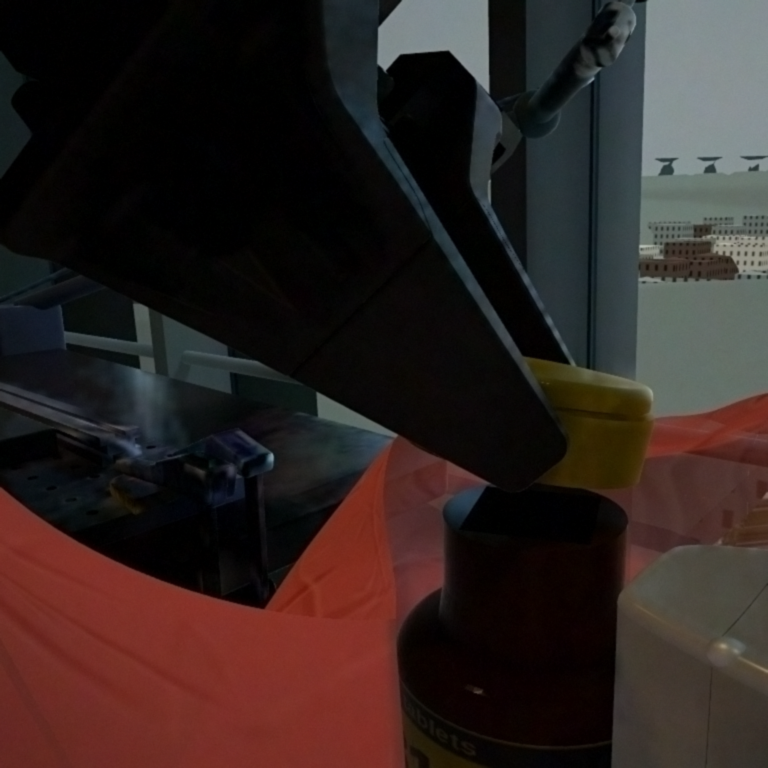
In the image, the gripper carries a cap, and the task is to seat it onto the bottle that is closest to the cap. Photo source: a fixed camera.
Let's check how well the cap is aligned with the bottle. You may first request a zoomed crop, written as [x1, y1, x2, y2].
[320, 290, 680, 650]
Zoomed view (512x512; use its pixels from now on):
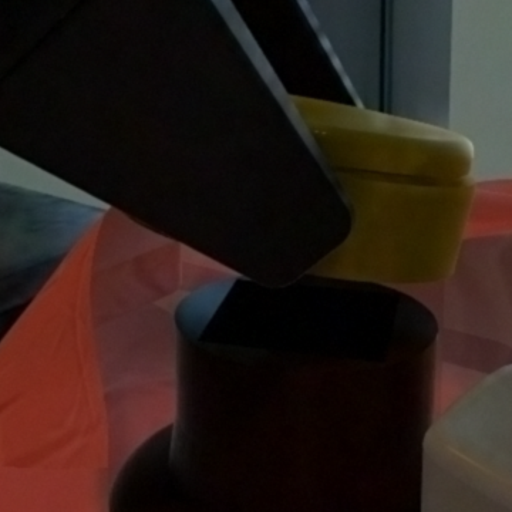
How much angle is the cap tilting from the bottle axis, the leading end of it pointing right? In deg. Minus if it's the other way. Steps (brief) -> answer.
Leading end at x=282, y=231
10 mm back along its center line: x=297, y=150
If it were straight, that would be at x=283, y=150
The difference has a component of 14.7 px right
At about 8.64 px/mm, that's 14.7 / 8.64 = 1.7 mm
Its tail end leans asin(1.7 / 10) = 10° that way, so its leading end points left
=> -10
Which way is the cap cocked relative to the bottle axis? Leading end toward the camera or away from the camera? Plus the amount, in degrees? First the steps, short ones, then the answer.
If it were straight, the cap would be seen about 72° from end-on
It's seen about 79° from end-on
Its tail end leans 79 - 72 = 7° away from the camera, so its leading end points toward the camera
=> Toward, 7°
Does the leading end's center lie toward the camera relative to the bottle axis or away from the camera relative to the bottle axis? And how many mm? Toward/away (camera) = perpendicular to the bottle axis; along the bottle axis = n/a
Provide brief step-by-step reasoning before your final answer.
Leading end at x=282, y=231, bottle at x=303, y=315
Gap along the axis ≈ 10.5 mm
Pushed straight on, it lands at x=282, y=314
Its miss has a component of 0.3 px away from the camera
Scale that way ≈ 3.12 px/mm
Offset = 0.3 / 3.12 = 0.1 mm
=> Away, 0.1 mm
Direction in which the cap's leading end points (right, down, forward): [-0.16, 0.98, 0.13]
